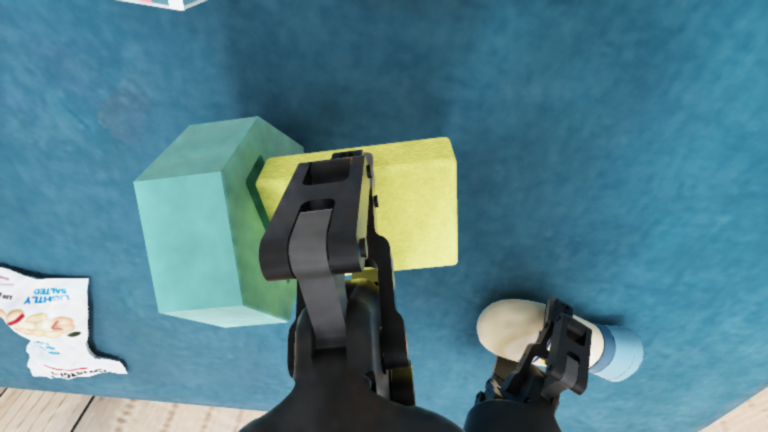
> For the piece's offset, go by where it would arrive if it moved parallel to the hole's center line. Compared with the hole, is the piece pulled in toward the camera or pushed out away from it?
Pushed out
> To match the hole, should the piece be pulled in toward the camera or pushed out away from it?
Pulled in
